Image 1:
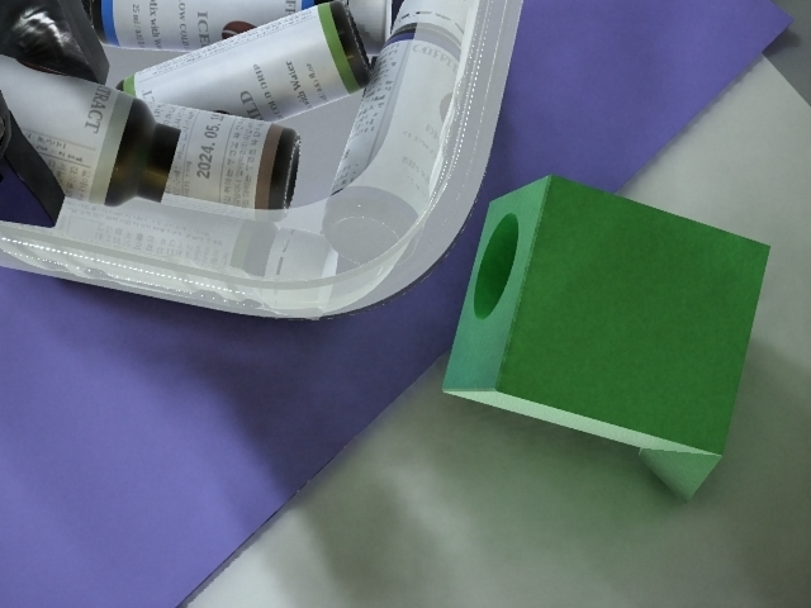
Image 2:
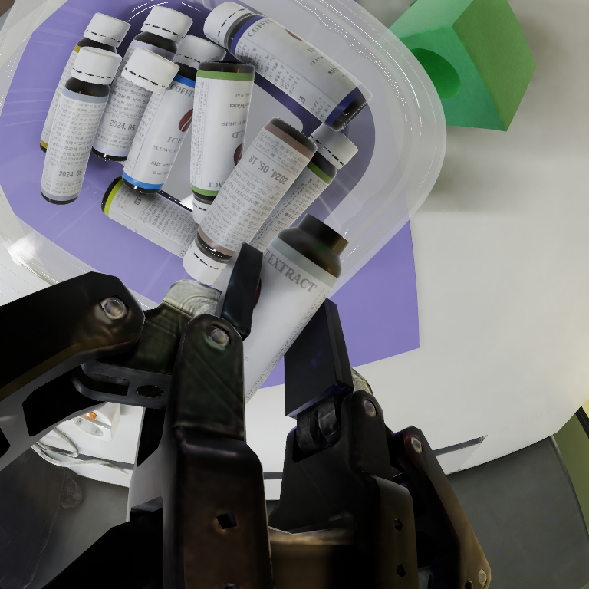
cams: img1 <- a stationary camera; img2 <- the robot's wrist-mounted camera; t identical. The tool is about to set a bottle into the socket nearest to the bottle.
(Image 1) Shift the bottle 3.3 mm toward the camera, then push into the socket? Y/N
No. That move goes the wrong way. Move the bottle 3.3 mm away from the camera. Then push it straight in.
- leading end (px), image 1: (170, 166)
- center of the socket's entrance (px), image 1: (495, 266)
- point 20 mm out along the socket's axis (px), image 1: (411, 240)
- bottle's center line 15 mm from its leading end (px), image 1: (99, 145)
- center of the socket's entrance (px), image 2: (430, 74)
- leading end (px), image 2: (327, 228)
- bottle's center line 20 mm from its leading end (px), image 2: (290, 280)
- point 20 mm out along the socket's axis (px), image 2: (407, 105)
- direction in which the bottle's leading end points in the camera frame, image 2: [0.57, -0.80, -0.17]
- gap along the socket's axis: 74.2 mm
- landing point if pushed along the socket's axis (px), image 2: (437, 74)
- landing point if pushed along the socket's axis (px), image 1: (499, 267)
